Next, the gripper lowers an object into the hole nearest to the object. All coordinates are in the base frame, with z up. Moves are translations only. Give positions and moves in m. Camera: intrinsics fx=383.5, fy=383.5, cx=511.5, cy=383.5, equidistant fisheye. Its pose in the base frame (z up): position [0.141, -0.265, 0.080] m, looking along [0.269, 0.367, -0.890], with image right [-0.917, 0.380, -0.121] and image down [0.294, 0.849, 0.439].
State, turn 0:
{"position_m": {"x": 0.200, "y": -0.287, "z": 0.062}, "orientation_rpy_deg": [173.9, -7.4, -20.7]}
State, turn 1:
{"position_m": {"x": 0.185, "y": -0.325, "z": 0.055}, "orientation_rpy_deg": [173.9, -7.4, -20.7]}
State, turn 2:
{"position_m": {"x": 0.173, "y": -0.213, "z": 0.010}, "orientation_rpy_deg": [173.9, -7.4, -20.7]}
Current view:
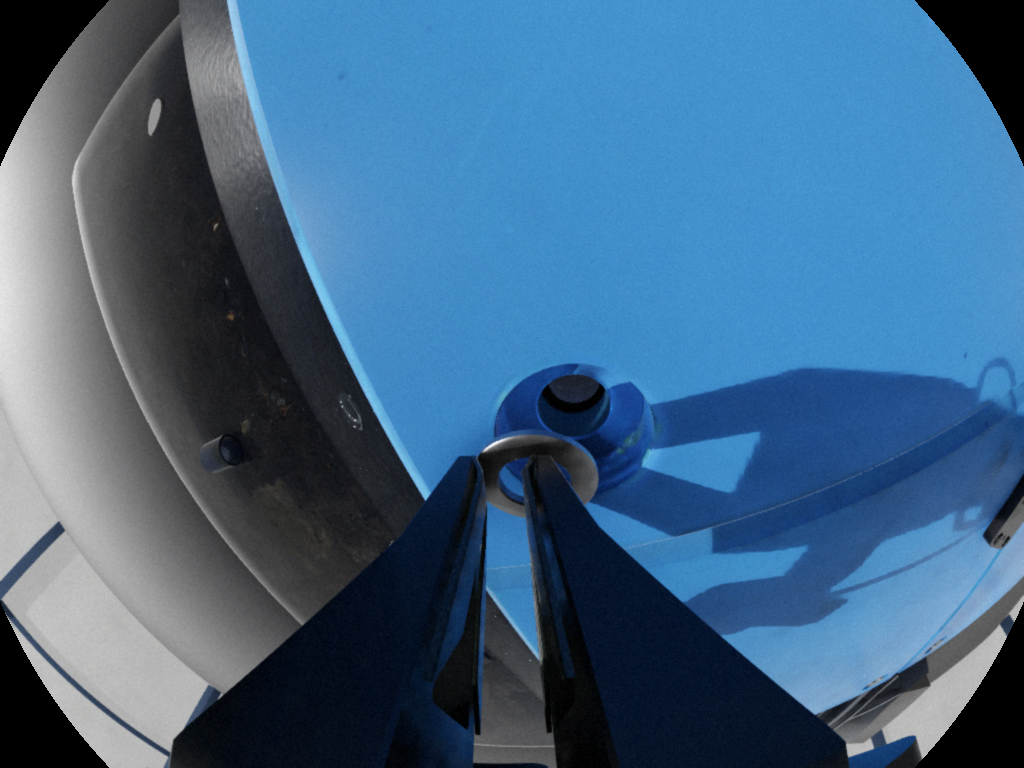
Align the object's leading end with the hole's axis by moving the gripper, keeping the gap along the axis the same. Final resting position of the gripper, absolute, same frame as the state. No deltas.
{"x": 0.162, "y": -0.215, "z": 0.010}
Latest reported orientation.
[173.9, -7.4, -20.7]
